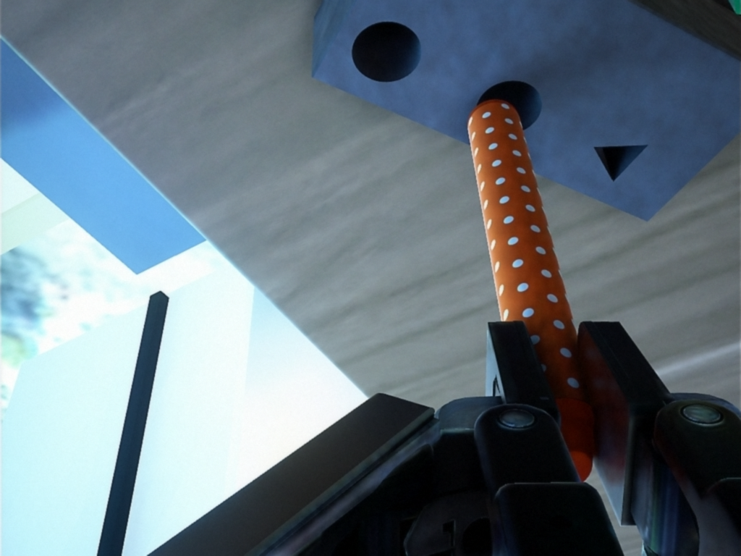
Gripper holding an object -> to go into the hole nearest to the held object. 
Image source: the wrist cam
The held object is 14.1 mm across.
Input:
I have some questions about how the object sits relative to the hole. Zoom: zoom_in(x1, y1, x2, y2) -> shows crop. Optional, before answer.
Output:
zoom_in(350, 10, 590, 250)
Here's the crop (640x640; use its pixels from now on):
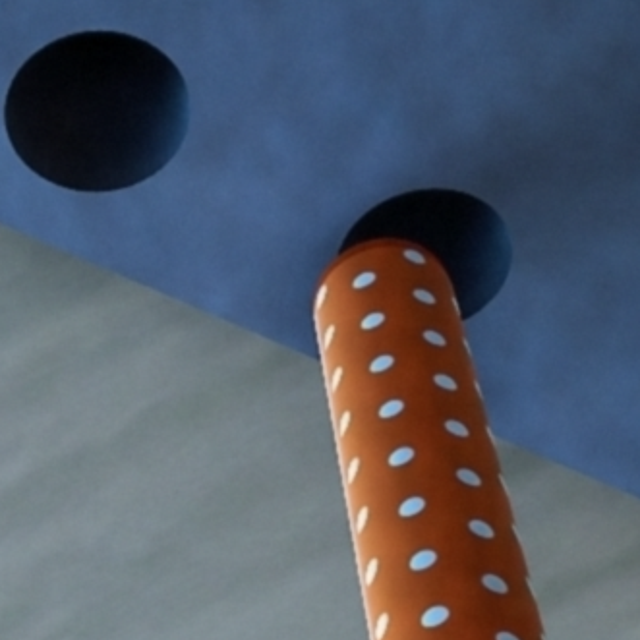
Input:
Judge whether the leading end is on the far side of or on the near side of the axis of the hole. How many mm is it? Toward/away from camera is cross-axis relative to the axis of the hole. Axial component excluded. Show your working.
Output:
Leading end at [381, 296], hole at [424, 262]
Gap along the axis ≈ 6.4 mm
Pushed straight in, it lands at [374, 258]
Its miss has a component of 14.6 px to the near side
Scale that way ≈ 7.77 px/mm
Offset = 14.6 / 7.77 = 1.9 mm
Final answer: Near side, 1.9 mm
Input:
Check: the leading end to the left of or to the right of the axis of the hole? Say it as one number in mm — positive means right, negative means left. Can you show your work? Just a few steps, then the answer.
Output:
Leading end at [381, 296], hole at [424, 262]
Gap along the axis ≈ 6.4 mm
Pushed straight in, it lands at [374, 258]
Its miss has a component of 47.9 px left
Scale that way ≈ 9.8 px/mm
Offset = 47.9 / 9.8 = 4.9 mm
Final answer: -4.9
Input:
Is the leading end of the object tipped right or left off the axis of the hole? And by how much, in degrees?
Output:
Left, 1 degree
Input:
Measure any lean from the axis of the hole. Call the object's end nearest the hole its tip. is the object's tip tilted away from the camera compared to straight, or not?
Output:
yes
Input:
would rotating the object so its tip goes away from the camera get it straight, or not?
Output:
no
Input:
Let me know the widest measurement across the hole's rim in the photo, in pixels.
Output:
179 px
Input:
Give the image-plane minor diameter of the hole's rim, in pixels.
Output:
140 px
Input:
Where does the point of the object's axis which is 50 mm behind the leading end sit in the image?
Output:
[447, 596]
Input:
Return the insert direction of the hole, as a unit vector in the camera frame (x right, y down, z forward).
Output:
[-0.02, -0.73, 0.68]
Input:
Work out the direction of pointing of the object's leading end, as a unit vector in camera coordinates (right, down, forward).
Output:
[-0.01, -0.65, 0.76]
